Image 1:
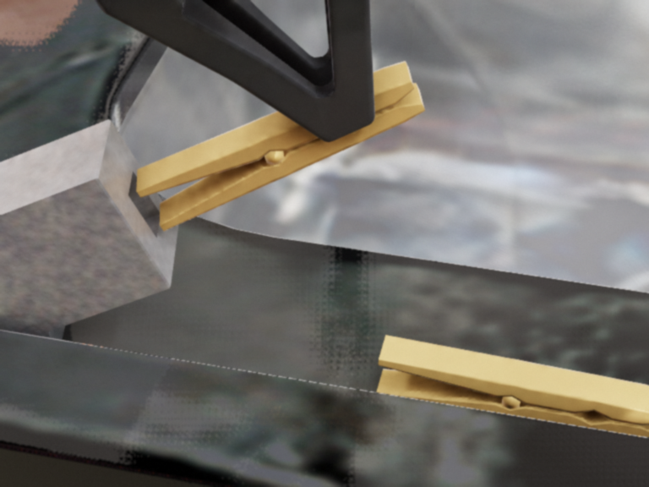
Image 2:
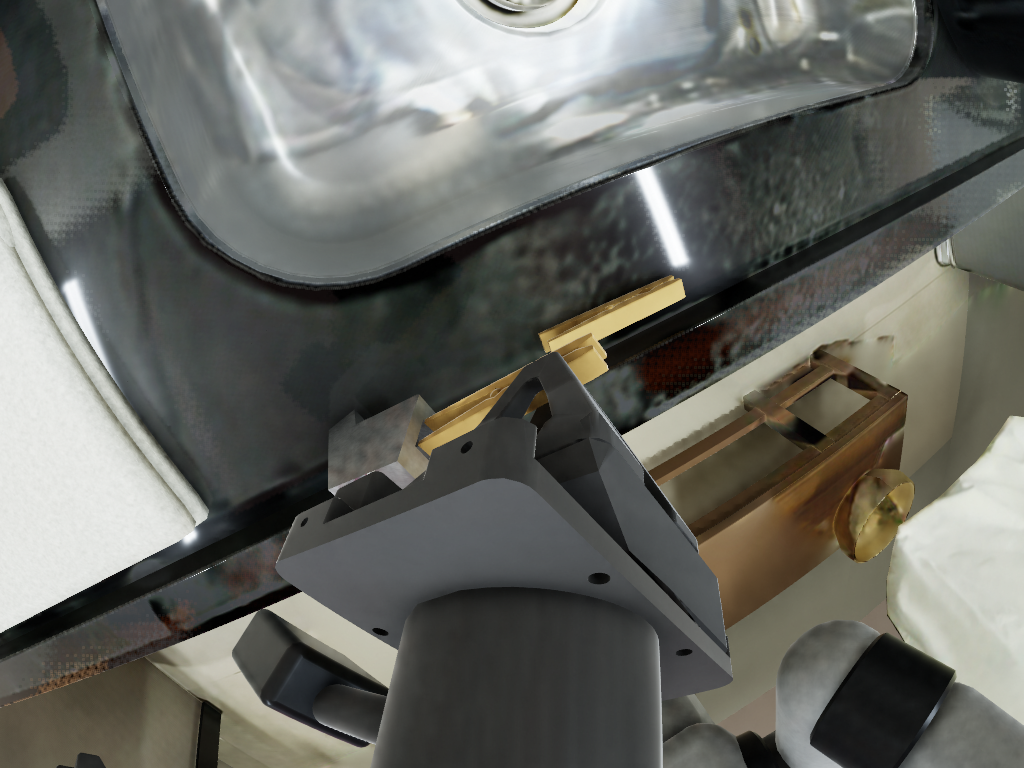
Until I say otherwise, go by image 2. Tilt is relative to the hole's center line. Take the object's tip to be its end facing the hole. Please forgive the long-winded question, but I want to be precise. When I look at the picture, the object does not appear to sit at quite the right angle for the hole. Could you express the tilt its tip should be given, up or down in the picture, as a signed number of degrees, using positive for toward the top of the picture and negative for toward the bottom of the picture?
+3.5°

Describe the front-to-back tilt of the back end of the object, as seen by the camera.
Leaning toward the camera

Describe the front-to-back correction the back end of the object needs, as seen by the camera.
Leaning away from the camera

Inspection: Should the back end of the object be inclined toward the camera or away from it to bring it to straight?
The back end should be inclined 3.0° away from the camera.
